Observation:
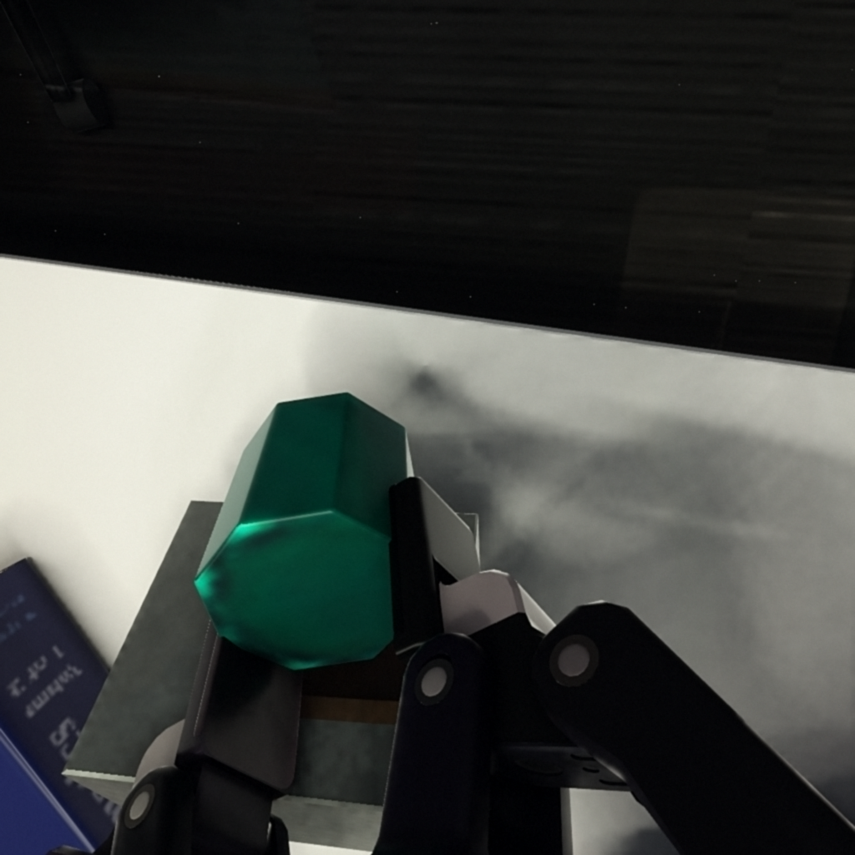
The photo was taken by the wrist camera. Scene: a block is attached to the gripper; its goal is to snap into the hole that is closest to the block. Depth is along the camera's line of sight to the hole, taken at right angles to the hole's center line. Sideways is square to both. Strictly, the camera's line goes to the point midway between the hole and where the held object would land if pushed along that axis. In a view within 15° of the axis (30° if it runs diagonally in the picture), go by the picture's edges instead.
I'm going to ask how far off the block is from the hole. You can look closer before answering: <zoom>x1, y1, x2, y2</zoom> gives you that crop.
<zoom>110, 400, 550, 840</zoom>
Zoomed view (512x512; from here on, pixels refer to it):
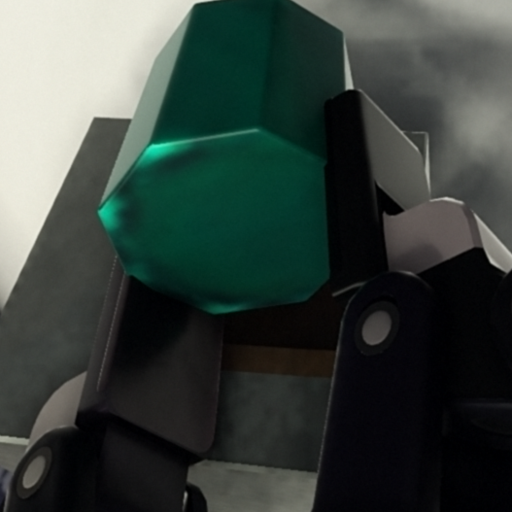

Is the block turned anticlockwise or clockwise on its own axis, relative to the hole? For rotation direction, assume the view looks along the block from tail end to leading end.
anticlockwise

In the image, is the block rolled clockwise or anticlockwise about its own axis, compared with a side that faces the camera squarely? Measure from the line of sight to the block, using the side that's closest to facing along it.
clockwise

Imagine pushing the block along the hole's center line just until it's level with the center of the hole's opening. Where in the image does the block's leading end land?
x=280, y=251

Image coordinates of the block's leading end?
x=268, y=217

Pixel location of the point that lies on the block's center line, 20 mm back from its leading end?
x=244, y=139

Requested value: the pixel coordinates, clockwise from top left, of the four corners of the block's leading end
x=232, y=151, x=318, y=140, x=314, y=302, x=205, y=316

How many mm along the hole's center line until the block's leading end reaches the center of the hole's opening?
13.8 mm

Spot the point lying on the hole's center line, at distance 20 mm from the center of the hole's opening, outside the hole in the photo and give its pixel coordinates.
x=264, y=190

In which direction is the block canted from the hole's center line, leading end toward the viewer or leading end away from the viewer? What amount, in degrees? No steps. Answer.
13 degrees toward

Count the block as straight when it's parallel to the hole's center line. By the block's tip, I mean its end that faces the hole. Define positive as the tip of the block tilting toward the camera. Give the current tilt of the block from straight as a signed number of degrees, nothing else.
13

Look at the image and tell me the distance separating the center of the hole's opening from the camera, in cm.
15.3 cm

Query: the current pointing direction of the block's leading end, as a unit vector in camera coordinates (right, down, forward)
[0.13, 0.83, 0.55]

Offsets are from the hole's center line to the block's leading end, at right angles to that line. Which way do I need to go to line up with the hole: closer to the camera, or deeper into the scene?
Deeper into the scene.

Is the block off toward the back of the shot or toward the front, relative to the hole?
Toward the front

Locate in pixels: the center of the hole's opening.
x=283, y=242

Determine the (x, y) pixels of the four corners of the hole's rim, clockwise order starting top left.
x=218, y=151, x=388, y=160, x=366, y=356, x=160, y=337
